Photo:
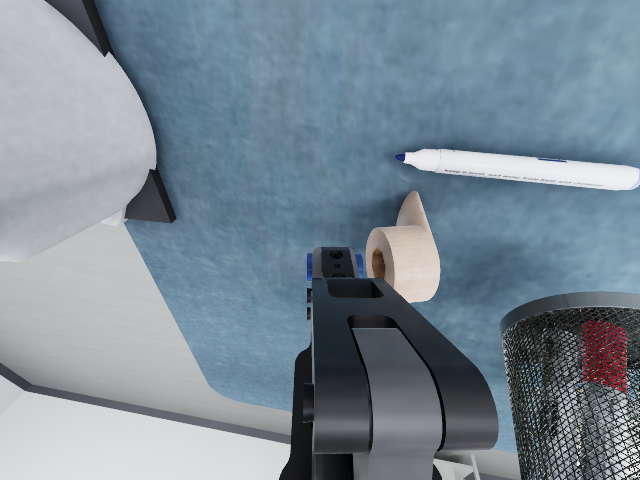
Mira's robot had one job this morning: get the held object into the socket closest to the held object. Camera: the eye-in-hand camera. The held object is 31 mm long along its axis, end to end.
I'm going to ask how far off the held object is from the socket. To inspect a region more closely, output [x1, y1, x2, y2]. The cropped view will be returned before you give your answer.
[280, 200, 420, 340]
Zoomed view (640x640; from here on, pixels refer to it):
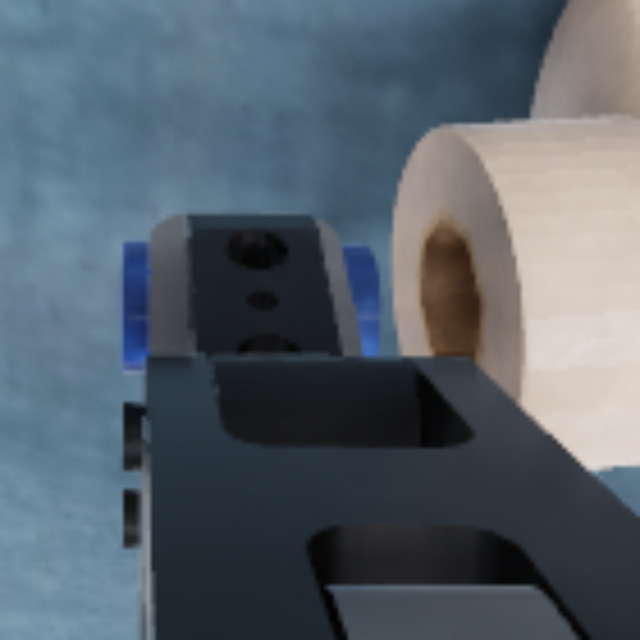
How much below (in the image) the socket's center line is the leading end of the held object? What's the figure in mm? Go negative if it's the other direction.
-0.1
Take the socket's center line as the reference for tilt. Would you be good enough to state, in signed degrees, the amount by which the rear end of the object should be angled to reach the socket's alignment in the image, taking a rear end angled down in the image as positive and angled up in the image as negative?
+4°
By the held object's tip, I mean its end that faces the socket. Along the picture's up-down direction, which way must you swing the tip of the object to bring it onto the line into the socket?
Upward
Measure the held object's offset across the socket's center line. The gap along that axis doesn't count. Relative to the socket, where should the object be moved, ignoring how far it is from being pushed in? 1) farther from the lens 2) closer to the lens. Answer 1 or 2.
1
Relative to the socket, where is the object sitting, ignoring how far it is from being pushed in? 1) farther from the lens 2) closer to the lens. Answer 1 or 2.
2
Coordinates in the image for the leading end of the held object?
[368, 306]
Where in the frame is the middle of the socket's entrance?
[448, 300]
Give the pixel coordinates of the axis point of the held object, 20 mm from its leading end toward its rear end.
[210, 306]
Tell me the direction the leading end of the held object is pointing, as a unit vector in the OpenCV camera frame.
[1.00, 0.00, 0.05]
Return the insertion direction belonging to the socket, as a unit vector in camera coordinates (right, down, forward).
[0.99, -0.06, 0.15]
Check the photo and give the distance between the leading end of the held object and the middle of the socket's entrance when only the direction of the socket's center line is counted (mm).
12.0
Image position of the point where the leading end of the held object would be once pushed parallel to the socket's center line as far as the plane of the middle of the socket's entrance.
[459, 299]
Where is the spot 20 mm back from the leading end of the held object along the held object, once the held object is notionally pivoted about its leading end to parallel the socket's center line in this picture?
[213, 318]
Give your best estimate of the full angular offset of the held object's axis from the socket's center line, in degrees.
7
